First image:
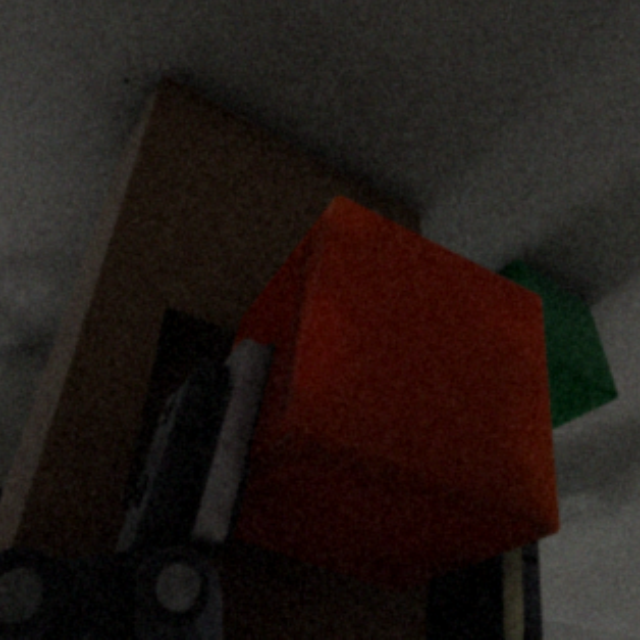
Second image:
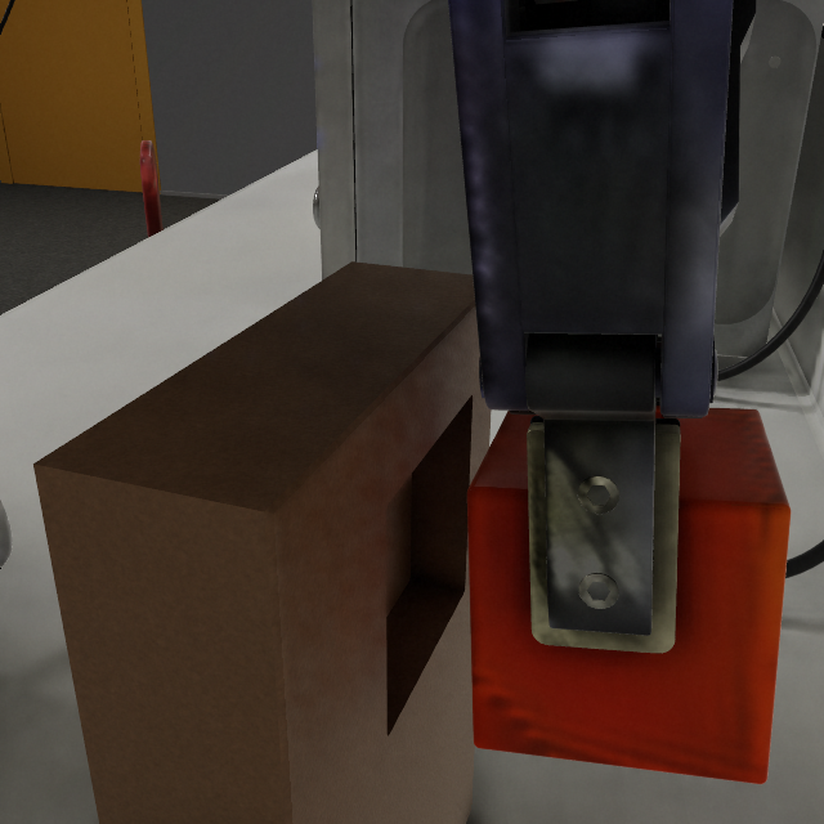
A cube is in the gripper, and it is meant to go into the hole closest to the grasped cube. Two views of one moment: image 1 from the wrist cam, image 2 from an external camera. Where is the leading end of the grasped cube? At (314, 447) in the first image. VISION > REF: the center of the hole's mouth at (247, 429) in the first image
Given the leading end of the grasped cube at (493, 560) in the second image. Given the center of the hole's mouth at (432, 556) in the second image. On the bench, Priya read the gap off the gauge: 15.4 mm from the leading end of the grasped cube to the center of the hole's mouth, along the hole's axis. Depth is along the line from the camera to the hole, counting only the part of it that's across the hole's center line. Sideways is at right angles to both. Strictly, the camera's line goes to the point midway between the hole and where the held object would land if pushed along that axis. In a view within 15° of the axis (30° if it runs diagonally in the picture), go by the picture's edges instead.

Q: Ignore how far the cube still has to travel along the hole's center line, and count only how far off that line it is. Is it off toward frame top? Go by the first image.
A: No

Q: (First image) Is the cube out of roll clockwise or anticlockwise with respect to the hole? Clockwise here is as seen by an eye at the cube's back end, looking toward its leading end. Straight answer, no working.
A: Clockwise

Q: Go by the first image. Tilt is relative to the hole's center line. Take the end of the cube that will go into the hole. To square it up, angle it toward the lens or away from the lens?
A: Toward the lens

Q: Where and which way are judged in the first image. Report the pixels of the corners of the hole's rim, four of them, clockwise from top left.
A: (166, 305), (337, 373), (337, 566), (120, 510)

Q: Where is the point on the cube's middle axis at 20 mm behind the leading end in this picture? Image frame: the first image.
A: (358, 412)

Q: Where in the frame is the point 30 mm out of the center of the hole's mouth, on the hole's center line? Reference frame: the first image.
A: (315, 372)

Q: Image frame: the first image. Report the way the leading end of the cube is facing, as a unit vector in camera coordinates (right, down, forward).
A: [-0.46, 0.53, 0.71]

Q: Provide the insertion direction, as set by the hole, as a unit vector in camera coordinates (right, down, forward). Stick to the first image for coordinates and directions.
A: [-0.56, 0.56, 0.62]

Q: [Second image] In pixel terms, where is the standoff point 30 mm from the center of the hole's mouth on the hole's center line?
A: (573, 585)

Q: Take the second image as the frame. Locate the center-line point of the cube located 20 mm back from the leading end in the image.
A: (598, 568)

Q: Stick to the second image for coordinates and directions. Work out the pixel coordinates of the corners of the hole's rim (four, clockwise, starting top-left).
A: (473, 393), (465, 591), (387, 739), (386, 506)

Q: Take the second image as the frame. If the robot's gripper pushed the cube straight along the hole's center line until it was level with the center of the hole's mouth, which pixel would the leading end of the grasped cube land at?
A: (418, 544)

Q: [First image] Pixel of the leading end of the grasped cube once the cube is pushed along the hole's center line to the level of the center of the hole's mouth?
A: (278, 473)
